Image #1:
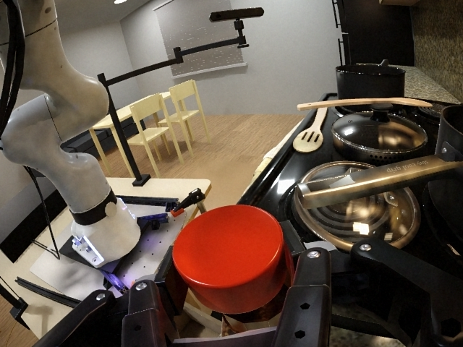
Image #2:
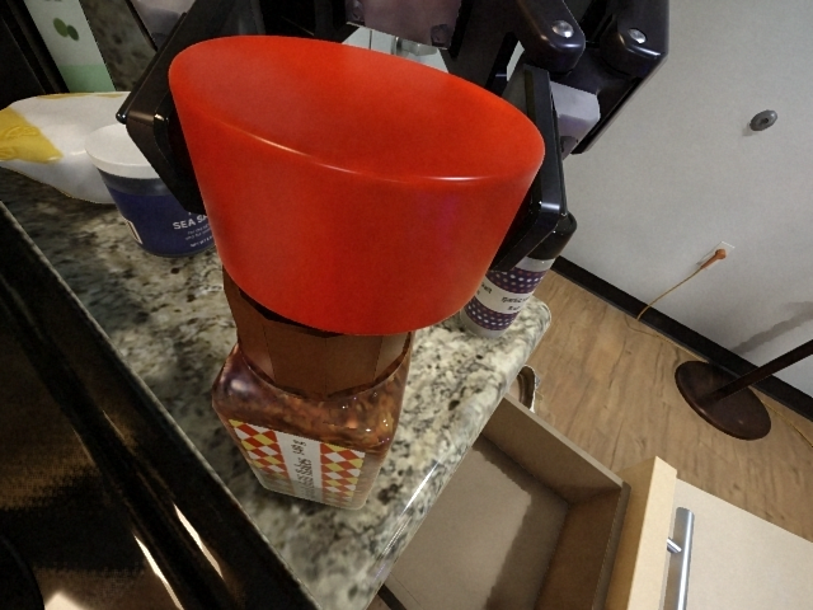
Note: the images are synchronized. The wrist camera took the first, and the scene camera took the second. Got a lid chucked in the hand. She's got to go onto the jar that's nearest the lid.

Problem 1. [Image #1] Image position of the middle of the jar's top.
(253, 285)

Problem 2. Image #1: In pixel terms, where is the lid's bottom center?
(237, 272)

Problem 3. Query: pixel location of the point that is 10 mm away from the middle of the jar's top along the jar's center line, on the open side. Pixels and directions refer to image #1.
(251, 276)

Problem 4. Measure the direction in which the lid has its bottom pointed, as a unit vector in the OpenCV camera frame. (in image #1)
[0.22, 0.83, 0.51]

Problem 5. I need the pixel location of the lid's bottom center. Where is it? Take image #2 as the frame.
(359, 238)

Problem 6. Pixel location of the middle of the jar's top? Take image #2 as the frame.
(329, 257)

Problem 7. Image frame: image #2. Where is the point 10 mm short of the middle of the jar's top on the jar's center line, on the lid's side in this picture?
(329, 223)

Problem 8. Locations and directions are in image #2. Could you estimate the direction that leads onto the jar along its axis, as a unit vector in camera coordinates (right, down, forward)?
[-0.18, 0.66, 0.73]

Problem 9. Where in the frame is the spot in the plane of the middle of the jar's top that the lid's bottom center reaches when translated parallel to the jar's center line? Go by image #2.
(356, 274)

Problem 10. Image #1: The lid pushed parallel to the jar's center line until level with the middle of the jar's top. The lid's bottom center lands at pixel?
(240, 281)

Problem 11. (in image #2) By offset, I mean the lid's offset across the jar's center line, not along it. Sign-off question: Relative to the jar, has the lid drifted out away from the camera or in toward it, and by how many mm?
In toward the camera, 5.5 mm

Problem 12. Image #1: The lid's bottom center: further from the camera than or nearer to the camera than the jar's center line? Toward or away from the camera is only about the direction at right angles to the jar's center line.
Further
